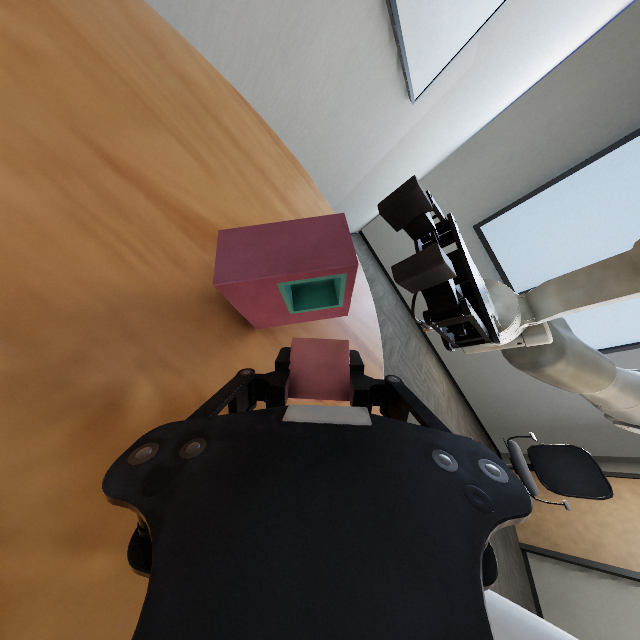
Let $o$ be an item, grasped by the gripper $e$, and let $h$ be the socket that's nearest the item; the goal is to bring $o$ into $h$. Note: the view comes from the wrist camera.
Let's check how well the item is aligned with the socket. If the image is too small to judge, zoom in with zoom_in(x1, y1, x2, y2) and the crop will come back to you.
zoom_in(240, 240, 410, 410)
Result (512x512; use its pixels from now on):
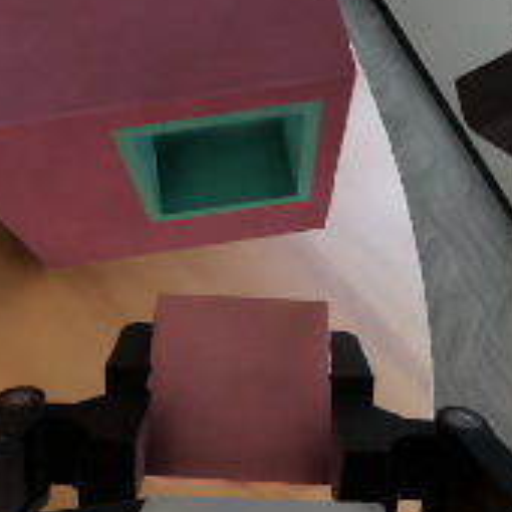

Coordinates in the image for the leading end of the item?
[241, 320]

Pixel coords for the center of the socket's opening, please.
[224, 170]

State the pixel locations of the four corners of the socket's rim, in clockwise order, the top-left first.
[131, 137], [304, 112], [297, 195], [161, 215]

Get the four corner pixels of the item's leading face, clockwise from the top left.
[156, 291], [329, 299], [307, 344], [171, 337]

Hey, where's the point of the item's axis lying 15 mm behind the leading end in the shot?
[237, 398]

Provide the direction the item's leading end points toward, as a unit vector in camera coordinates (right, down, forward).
[0.04, -0.91, 0.42]

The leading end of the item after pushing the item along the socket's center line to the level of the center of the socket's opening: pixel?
[221, 186]

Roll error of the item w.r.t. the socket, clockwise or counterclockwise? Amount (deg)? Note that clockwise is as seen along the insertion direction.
4° clockwise

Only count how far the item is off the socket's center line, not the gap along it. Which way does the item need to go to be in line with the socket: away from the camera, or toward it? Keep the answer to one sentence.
It needs to go toward the camera.

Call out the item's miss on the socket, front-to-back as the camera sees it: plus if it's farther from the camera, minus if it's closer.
+6 mm

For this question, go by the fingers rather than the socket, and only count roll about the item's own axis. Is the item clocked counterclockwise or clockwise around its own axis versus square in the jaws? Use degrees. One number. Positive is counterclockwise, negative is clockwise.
0

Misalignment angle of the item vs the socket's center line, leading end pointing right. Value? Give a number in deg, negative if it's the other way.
10

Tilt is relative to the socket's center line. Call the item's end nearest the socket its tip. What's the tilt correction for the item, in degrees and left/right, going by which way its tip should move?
10° left
